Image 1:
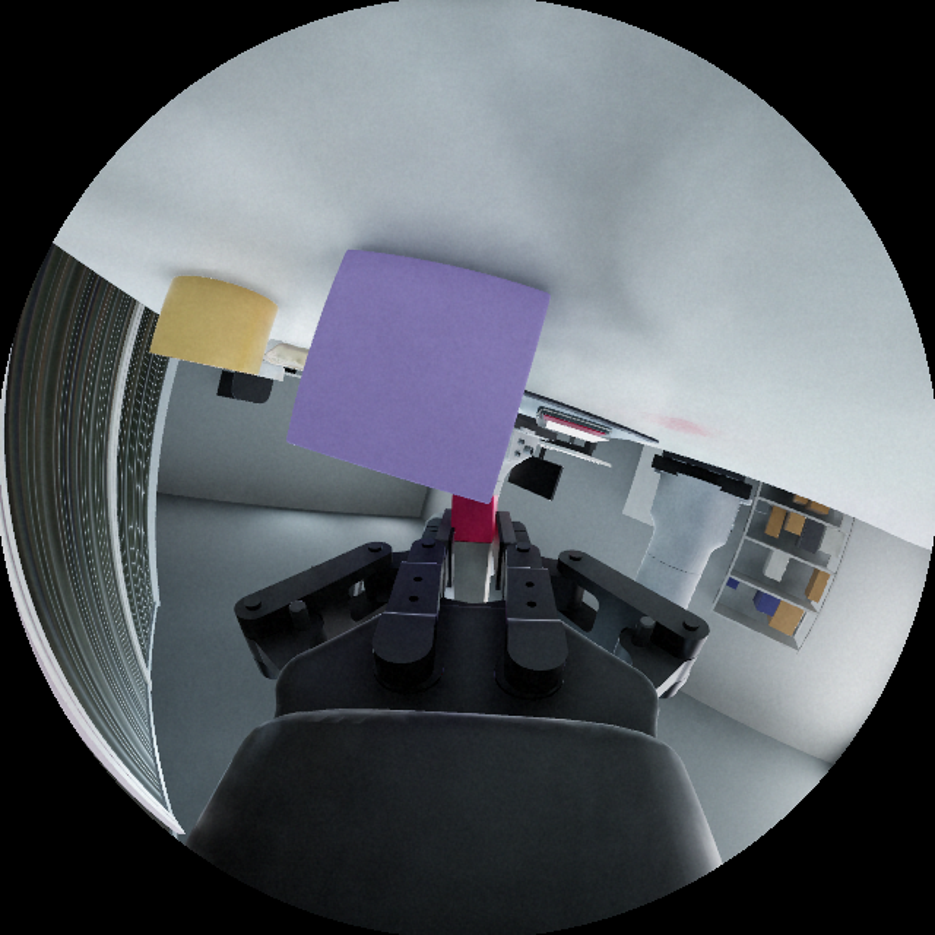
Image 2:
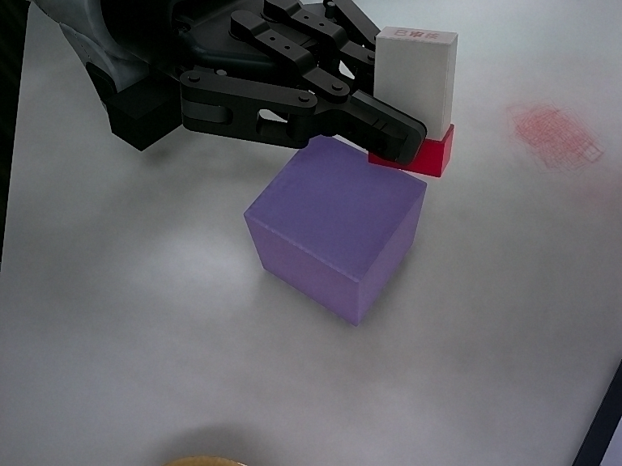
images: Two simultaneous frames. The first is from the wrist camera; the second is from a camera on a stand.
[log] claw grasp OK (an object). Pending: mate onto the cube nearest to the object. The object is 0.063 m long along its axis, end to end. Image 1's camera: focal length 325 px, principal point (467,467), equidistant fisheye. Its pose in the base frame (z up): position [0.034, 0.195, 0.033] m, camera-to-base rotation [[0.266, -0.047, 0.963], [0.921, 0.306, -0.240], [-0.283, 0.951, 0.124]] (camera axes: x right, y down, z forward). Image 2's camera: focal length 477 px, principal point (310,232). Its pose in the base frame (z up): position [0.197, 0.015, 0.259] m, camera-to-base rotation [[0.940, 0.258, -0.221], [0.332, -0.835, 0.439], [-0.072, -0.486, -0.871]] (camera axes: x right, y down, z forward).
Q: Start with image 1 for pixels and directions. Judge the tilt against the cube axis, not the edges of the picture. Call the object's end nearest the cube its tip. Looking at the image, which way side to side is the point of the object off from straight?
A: Left

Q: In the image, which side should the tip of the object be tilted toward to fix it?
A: Right

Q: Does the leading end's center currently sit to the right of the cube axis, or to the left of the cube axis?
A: right

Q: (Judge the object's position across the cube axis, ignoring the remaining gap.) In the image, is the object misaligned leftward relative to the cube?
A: No

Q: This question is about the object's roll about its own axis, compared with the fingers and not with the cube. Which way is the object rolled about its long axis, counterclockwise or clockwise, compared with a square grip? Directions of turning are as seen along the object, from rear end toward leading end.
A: counterclockwise

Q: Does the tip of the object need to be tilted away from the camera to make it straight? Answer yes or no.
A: no

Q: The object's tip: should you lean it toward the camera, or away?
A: toward

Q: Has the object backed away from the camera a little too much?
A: Yes

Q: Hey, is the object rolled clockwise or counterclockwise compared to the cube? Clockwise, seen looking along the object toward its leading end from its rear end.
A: counterclockwise

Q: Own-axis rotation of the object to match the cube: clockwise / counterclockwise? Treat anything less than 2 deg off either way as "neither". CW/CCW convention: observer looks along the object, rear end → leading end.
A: clockwise
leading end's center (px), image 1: (477,494)
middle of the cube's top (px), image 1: (403,460)
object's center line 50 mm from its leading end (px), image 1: (472,597)
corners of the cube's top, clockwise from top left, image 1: (283,442), (356,434), (481,471), (490,505)
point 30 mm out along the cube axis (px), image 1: (386,529)
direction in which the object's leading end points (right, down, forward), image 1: [0.04, -1.00, 0.07]
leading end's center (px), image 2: (408,160)
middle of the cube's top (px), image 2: (335,198)
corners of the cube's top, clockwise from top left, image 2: (316,128), (428,182), (358,283), (241,214)
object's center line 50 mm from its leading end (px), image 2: (414,64)
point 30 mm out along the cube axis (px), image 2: (333,162)
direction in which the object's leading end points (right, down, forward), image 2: [0.09, 0.73, 0.68]
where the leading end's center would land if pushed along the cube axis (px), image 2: (406,171)
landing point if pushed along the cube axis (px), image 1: (483,475)
